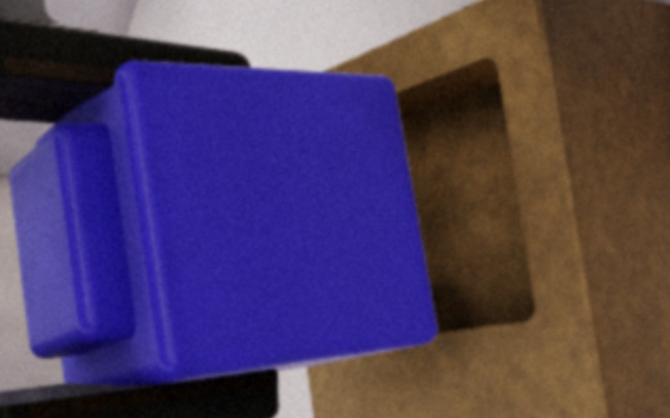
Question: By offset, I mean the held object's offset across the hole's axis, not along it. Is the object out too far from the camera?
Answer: Yes

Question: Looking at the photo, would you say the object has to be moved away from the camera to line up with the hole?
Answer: No

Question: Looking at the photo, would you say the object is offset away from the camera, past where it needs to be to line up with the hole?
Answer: Yes

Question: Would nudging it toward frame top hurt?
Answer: No

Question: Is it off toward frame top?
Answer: No

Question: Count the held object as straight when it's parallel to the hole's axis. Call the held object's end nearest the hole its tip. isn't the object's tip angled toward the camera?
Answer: yes

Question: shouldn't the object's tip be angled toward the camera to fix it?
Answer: no

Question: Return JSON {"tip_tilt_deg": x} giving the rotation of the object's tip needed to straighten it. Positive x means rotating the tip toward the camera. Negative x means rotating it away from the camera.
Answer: {"tip_tilt_deg": -6}

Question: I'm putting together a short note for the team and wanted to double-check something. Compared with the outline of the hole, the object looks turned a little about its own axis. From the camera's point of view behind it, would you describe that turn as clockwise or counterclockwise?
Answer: Counterclockwise

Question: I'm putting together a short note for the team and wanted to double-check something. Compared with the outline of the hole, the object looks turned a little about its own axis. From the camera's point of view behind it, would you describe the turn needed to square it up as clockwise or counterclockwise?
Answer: Clockwise

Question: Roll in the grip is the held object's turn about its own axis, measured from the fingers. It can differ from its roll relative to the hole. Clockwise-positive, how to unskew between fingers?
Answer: +7°
